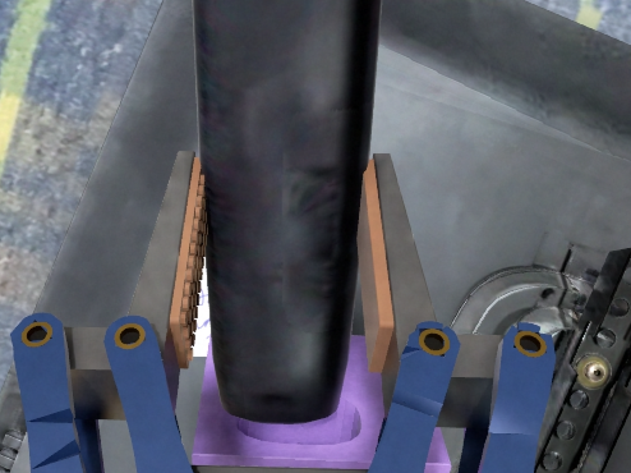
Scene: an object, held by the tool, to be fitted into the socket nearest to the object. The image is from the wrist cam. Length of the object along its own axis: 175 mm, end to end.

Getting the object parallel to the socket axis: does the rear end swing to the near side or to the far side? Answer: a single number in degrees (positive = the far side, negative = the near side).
4.6
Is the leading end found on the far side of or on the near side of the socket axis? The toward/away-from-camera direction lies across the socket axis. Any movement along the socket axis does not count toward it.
Near side
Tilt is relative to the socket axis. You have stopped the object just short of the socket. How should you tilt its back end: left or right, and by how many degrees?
Right, 1.7°
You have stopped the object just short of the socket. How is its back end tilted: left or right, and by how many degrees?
Left, 1.7°
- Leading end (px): [279, 404]
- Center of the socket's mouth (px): [297, 417]
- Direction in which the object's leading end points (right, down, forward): [0.00, 0.81, 0.58]
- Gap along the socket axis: 7 mm
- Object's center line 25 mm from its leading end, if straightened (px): [283, 350]
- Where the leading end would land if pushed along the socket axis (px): [278, 419]
